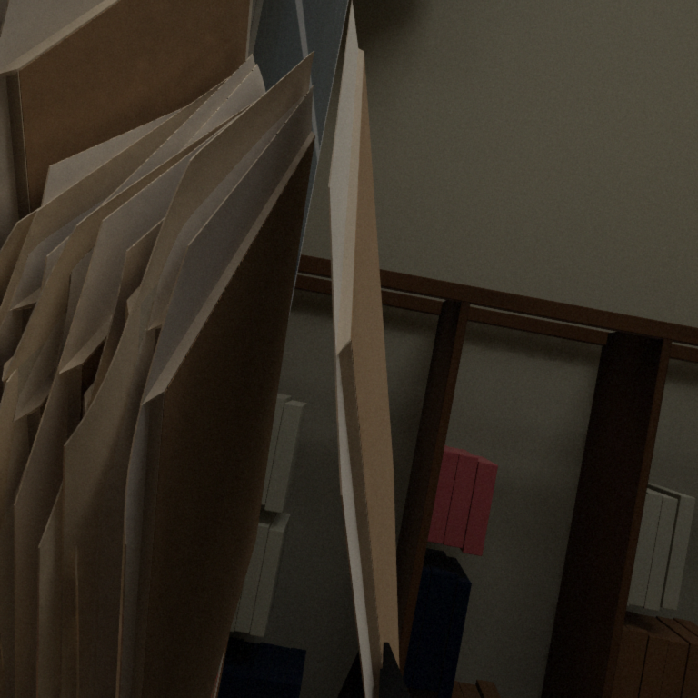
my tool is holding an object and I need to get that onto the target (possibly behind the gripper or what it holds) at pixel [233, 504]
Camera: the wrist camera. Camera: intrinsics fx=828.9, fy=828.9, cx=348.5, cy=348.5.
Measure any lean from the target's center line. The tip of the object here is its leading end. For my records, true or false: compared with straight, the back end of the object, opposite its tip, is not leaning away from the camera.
True

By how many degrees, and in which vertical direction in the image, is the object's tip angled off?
13° down

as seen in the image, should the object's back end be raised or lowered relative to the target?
it should be lowered.

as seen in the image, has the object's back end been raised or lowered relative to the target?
it's been raised.

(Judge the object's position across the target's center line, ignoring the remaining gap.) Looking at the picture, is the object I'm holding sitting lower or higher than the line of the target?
higher

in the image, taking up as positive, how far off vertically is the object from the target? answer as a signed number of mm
+26.1 mm
